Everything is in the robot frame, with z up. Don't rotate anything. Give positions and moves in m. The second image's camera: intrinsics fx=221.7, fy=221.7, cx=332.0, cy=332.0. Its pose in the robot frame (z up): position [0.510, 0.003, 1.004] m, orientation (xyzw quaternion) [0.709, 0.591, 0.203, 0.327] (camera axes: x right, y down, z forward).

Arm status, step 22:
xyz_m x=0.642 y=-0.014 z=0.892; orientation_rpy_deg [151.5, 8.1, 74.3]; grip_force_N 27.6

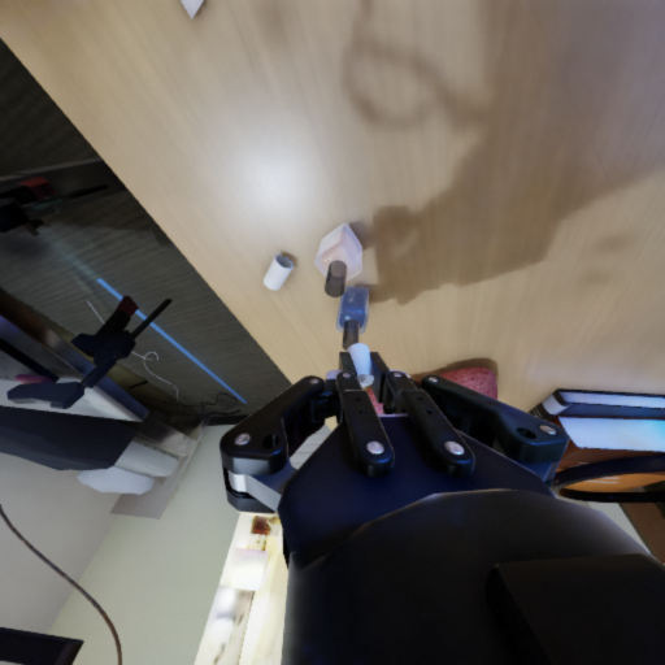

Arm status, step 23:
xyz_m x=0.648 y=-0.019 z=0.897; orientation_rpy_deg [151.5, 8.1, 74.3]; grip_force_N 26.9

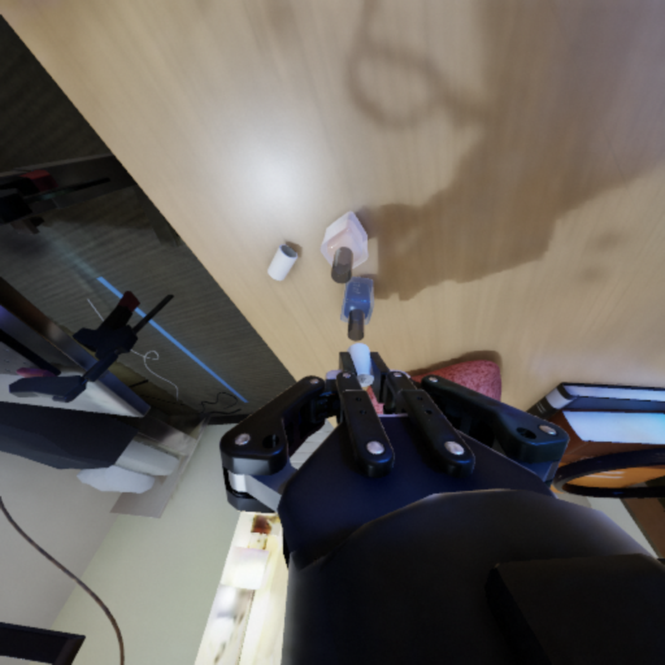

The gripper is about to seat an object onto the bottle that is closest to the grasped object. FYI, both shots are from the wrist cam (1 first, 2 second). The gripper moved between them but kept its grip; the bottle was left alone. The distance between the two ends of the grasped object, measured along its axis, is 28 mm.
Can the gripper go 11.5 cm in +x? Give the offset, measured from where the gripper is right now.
x=0.115 y=0.000 z=0.000
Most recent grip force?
26.9 N
